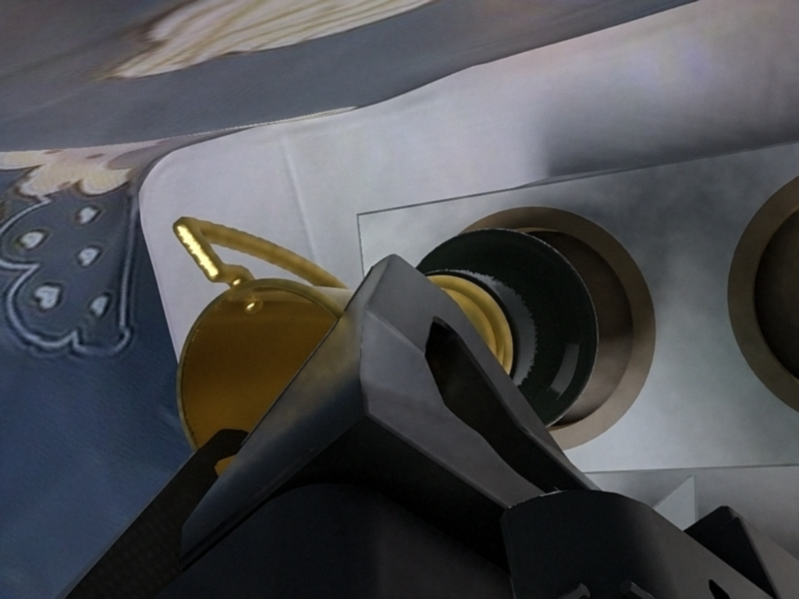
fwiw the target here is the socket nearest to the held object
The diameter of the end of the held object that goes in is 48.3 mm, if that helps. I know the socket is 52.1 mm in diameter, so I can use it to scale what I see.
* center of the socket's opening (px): [528, 329]
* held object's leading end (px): [492, 334]
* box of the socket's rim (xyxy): [433, 227, 632, 431]
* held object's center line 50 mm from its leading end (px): [405, 358]
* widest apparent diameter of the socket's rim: 205 px
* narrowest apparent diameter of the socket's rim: 198 px
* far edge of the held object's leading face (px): [397, 344]
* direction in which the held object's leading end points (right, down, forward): [0.41, -0.05, 0.91]
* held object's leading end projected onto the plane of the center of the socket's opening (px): [524, 330]
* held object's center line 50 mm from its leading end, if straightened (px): [408, 343]
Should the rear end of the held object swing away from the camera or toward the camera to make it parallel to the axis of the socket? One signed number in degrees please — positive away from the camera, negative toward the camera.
-1
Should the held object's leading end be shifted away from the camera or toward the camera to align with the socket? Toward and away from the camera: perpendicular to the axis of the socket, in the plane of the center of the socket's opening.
toward
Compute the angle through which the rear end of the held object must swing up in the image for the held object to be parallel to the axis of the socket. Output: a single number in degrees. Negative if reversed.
3
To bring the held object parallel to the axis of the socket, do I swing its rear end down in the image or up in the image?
up
